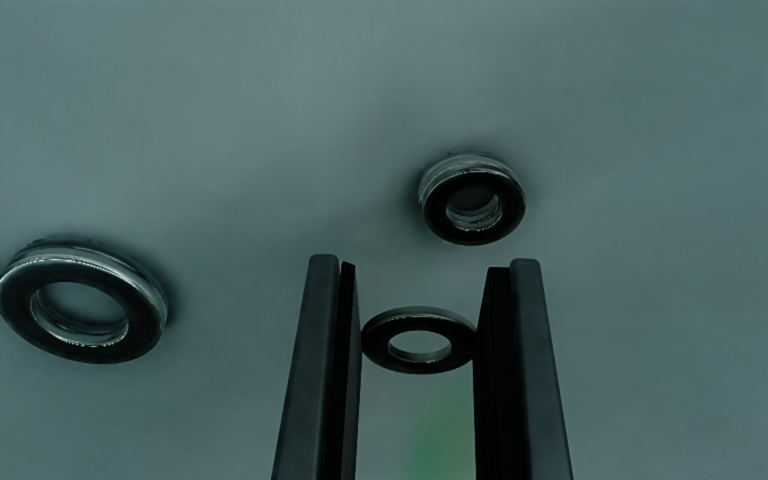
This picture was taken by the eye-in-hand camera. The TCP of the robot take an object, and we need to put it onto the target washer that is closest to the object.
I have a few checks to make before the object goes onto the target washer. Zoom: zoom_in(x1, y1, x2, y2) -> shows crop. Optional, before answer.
zoom_in(220, 40, 600, 420)
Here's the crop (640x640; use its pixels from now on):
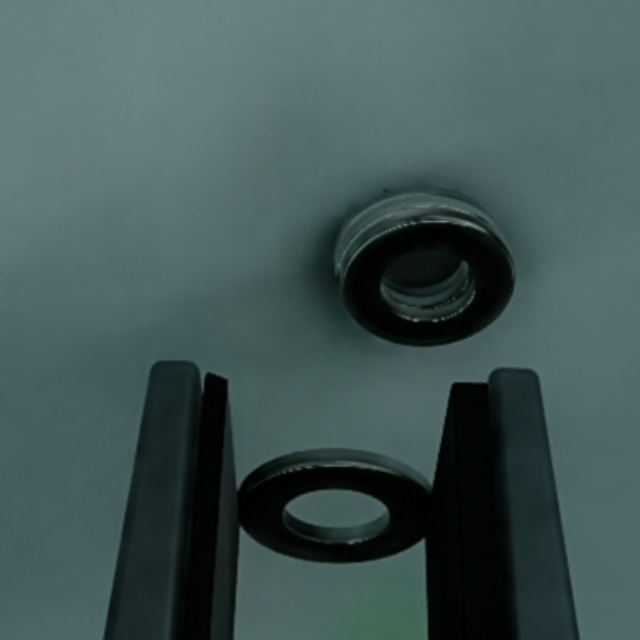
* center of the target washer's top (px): (427, 286)
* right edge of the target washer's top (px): (516, 282)
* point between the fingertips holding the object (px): (339, 457)
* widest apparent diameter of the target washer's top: 176 px
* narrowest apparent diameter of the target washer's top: 131 px
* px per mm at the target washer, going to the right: 9.0
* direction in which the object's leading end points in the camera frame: [0.04, -0.79, 0.61]
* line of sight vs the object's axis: 60 deg
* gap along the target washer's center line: 0.0277 m
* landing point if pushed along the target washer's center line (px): (335, 312)

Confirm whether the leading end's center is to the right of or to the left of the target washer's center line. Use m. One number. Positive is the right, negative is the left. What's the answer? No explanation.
-0.0106

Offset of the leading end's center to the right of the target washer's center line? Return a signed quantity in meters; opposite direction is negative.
-0.0106

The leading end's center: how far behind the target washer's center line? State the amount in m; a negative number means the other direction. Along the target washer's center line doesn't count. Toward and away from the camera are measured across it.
0.0033

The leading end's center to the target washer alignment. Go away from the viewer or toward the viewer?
toward

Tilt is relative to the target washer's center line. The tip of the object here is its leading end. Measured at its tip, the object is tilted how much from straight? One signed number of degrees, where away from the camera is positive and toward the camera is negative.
-9°

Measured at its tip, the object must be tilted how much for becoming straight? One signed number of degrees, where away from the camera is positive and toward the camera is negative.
+9°
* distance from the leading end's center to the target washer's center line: 0.0111 m
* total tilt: 9 deg
